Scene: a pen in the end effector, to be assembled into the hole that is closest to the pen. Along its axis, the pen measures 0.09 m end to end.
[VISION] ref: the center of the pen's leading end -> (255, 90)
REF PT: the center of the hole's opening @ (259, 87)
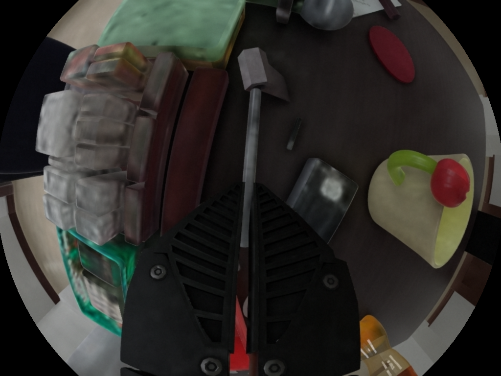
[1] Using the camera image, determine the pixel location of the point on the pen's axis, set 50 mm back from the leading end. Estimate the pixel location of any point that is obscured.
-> (249, 171)
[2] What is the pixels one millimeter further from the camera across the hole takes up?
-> 0.6
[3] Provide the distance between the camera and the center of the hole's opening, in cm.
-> 11.2 cm
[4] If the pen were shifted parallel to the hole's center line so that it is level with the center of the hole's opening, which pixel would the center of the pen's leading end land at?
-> (255, 88)
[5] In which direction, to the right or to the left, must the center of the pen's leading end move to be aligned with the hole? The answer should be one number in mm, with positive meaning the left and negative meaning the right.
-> -2.5
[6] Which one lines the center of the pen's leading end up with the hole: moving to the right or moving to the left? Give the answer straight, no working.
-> right
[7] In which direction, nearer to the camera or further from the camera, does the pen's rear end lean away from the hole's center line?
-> nearer
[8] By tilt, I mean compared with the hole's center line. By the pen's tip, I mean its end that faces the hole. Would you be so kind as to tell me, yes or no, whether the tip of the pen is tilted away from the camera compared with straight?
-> Yes
